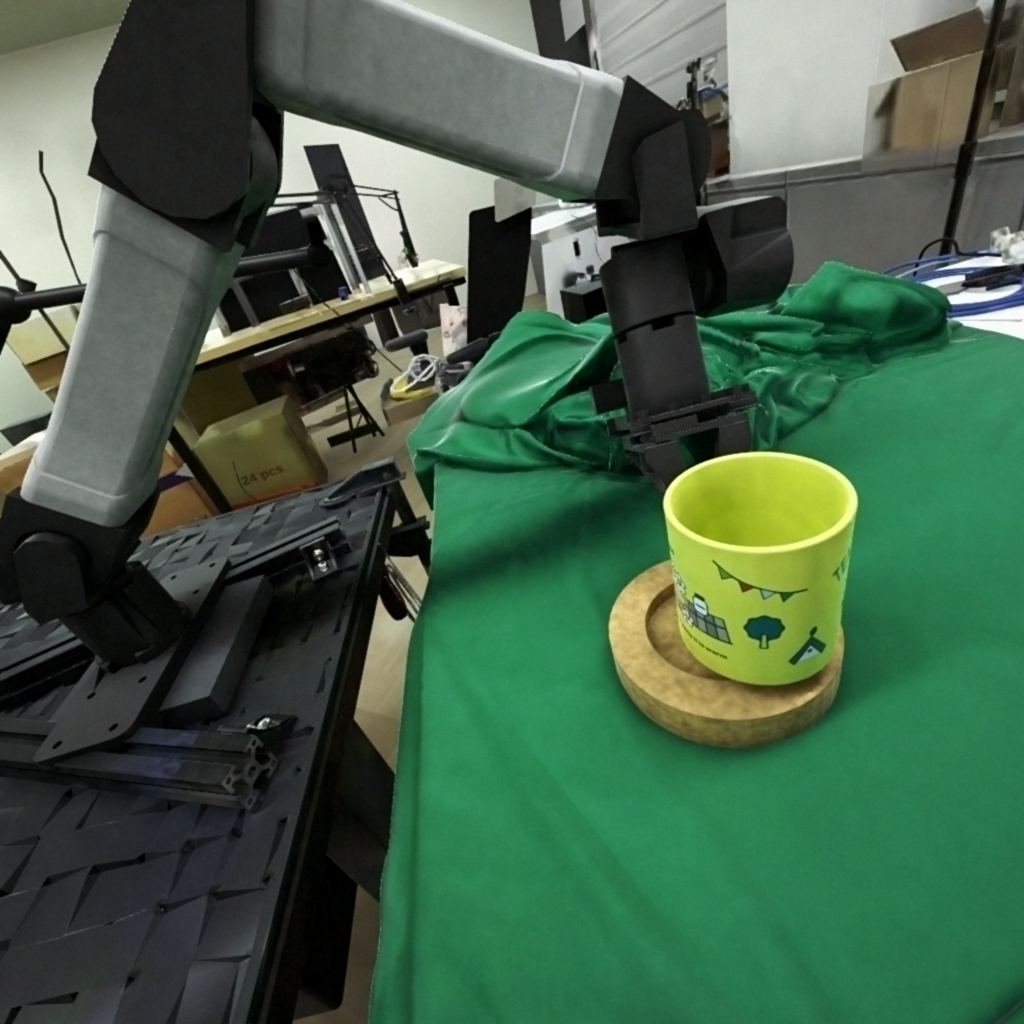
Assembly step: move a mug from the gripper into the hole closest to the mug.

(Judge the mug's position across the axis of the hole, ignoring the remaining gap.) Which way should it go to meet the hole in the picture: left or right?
Left
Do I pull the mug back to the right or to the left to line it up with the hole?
left
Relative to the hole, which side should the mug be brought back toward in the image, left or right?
Left
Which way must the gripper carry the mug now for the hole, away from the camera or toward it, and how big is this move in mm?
Away from the camera, 14.5 mm.
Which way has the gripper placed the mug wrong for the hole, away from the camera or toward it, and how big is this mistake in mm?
Toward the camera, 14.5 mm.
